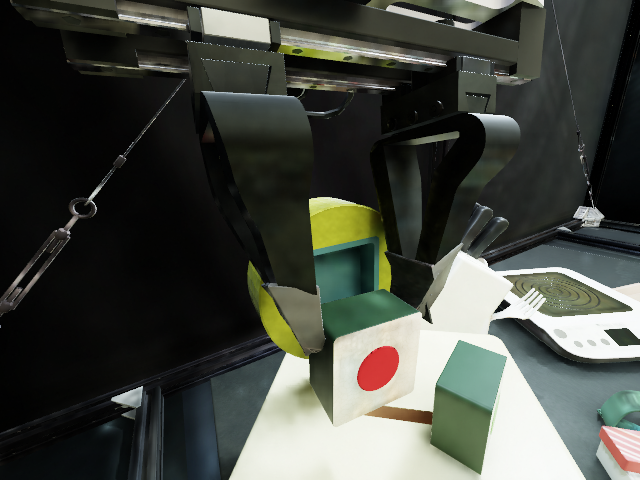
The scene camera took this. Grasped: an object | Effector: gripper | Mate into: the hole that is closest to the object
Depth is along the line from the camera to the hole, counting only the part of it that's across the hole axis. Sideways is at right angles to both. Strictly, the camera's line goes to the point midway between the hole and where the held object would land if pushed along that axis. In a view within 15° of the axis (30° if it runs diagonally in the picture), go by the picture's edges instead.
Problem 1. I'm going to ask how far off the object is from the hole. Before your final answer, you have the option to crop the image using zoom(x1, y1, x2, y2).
zoom(180, 220, 410, 450)
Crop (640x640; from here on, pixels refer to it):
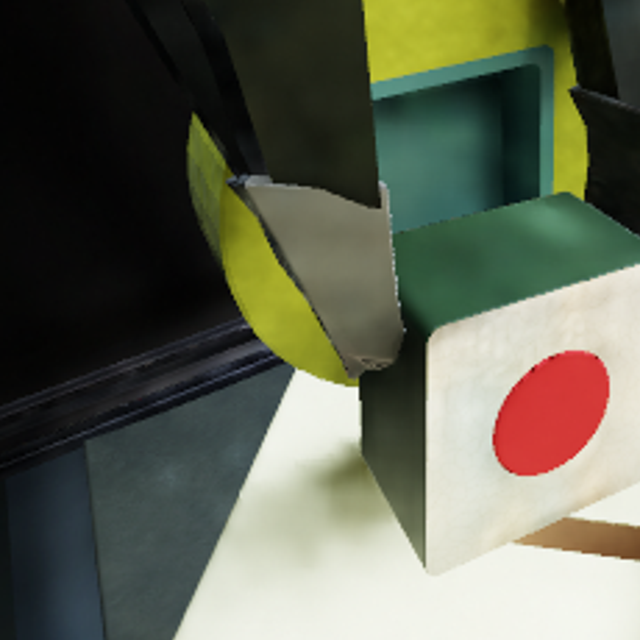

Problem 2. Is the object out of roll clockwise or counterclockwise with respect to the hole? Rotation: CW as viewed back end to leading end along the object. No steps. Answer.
Clockwise

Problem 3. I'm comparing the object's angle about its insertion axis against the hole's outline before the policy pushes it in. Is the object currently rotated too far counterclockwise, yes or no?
No.

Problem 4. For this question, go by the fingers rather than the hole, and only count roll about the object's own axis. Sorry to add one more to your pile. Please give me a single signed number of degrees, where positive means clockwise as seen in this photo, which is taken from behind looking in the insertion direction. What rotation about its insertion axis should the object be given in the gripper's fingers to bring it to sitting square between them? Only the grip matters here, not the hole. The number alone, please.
-2

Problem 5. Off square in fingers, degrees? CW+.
+2°

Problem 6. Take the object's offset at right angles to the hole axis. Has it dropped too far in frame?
Yes
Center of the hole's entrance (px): [450, 186]
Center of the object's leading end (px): [467, 321]
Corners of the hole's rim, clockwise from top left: [339, 107], [541, 61], [540, 250], [357, 314]
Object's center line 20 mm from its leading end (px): [547, 407]
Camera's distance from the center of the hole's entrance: 13.7 cm
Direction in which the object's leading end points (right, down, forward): [-0.43, -0.25, 0.87]
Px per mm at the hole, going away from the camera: 4.4
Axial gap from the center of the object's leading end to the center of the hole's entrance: 21.6 mm
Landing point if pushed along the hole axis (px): [404, 252]
